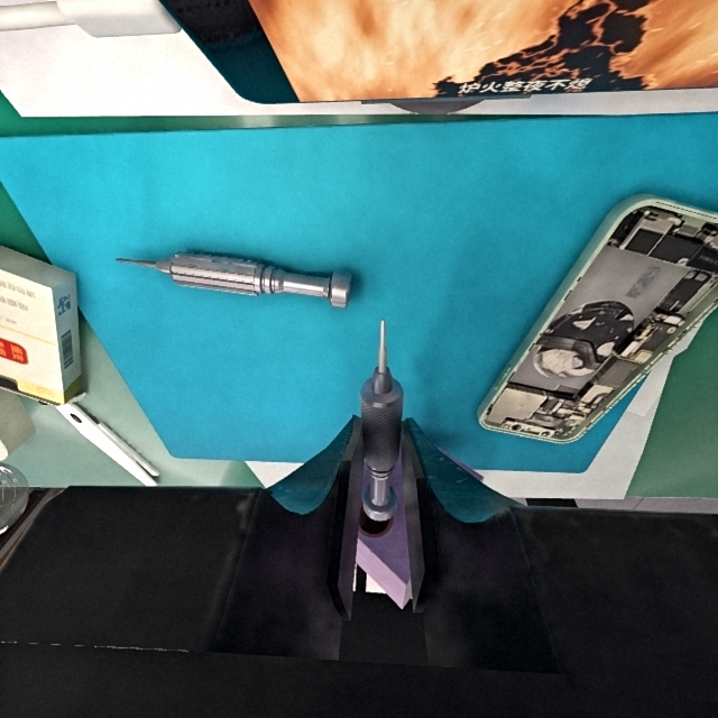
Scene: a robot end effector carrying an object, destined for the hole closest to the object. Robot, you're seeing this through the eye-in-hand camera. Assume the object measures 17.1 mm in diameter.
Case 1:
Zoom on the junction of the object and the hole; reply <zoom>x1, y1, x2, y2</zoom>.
<zoom>280, 440, 450, 610</zoom>
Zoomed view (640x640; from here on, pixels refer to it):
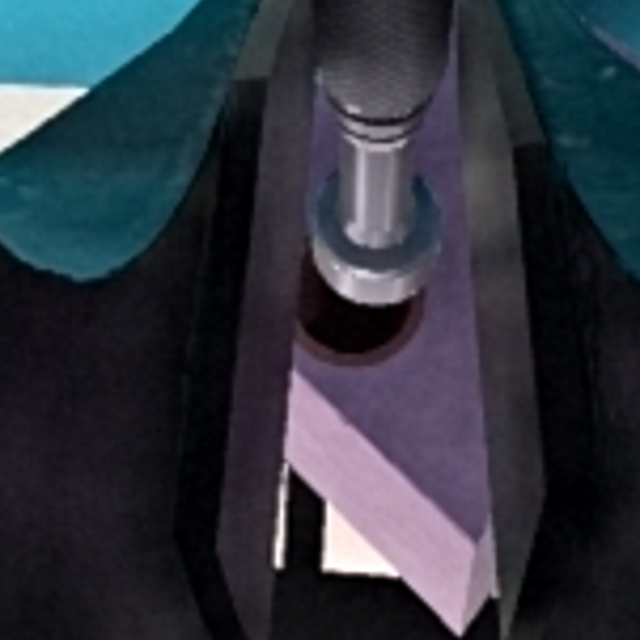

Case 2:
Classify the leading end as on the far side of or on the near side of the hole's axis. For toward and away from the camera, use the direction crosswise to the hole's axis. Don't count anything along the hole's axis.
Near side

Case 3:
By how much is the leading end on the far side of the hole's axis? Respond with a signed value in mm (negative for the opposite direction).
-2

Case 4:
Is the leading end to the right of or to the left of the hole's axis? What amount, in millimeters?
Right, 3 mm

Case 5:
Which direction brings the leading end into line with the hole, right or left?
Left
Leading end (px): (375, 245)
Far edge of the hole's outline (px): (352, 233)
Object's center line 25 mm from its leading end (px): (377, 144)
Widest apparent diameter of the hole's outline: 122 px
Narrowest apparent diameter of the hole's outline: 119 px
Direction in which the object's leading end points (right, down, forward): [0.03, 0.77, 0.63]
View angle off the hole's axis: 26 degrees
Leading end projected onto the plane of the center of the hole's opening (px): (374, 306)
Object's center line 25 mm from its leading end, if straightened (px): (377, 145)
